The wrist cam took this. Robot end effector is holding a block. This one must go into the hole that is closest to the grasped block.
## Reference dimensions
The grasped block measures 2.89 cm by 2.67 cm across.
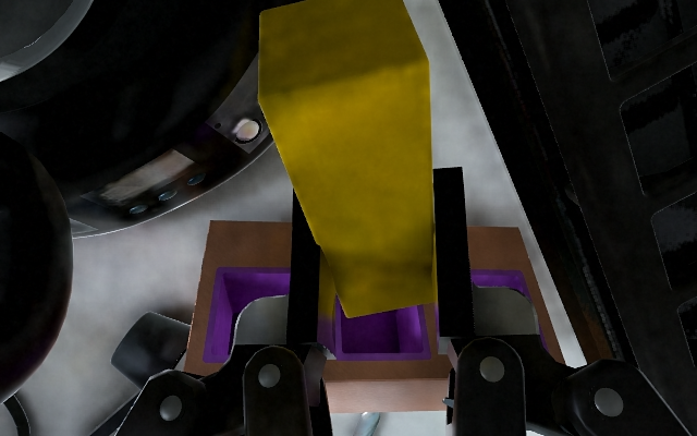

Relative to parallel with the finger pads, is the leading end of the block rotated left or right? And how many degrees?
right, 2°

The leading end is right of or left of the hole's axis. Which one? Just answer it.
left

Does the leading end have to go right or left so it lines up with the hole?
right
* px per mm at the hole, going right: 2.8
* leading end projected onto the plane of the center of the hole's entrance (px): [370, 307]

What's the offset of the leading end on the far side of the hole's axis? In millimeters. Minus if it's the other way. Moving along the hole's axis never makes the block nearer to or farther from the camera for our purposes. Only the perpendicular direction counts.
0.4

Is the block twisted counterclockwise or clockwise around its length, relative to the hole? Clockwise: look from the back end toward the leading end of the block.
counterclockwise

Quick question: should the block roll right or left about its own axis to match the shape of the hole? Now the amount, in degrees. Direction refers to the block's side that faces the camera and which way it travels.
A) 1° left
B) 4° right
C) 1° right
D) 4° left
D
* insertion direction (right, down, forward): [-0.10, 0.60, 0.79]
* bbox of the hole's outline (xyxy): [338, 273, 424, 353]
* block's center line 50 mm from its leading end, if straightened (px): [420, 153]
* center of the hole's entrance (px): [379, 311]

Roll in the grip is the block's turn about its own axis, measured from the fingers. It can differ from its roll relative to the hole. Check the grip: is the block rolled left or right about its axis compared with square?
right
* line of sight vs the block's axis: 31°

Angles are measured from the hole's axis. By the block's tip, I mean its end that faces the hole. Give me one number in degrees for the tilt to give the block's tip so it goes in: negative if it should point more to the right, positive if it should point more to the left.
+15°
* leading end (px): [383, 269]
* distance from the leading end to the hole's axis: 3.5 mm
